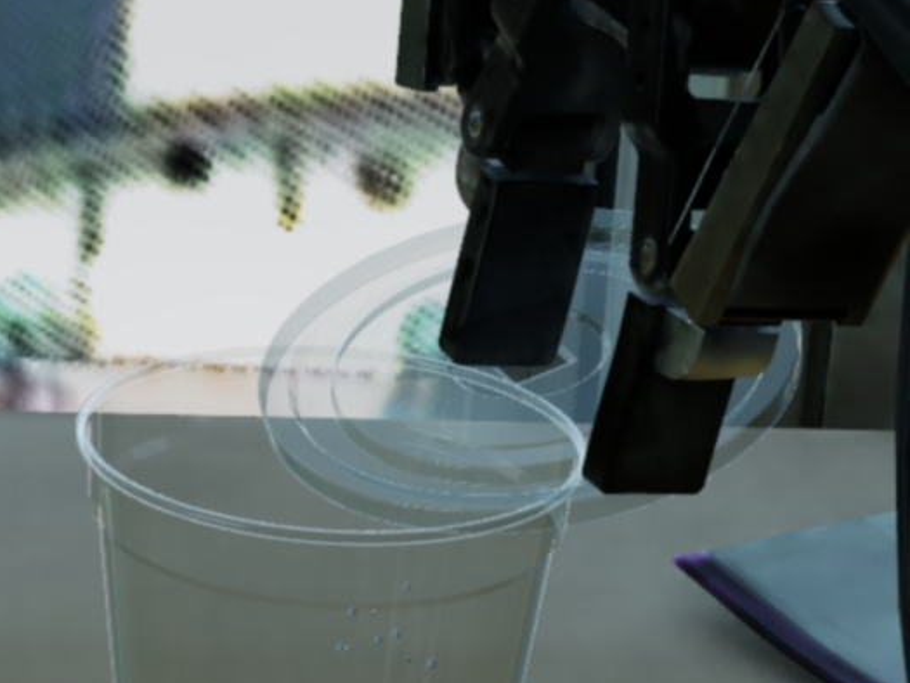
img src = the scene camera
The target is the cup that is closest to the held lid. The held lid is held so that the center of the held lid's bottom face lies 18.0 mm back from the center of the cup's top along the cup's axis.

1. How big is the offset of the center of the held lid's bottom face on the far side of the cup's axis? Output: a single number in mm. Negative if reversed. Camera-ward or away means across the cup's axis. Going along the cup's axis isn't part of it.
-9.5
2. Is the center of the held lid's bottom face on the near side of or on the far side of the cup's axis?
Near side
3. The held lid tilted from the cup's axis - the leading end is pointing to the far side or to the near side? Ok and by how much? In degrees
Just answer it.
Far side, 12.9 degrees
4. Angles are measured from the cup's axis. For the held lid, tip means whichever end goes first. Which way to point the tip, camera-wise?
Toward the camera.
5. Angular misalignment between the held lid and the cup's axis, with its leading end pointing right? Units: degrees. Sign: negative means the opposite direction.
11.1
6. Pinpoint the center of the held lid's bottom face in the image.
(531, 375)
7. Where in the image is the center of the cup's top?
(332, 434)
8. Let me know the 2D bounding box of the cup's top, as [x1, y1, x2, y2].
[74, 342, 585, 535]
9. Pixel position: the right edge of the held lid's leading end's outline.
(801, 351)
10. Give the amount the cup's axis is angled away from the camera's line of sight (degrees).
68.5 degrees
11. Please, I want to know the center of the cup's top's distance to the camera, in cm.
82.4 cm
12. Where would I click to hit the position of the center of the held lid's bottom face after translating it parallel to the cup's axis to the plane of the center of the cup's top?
(523, 467)
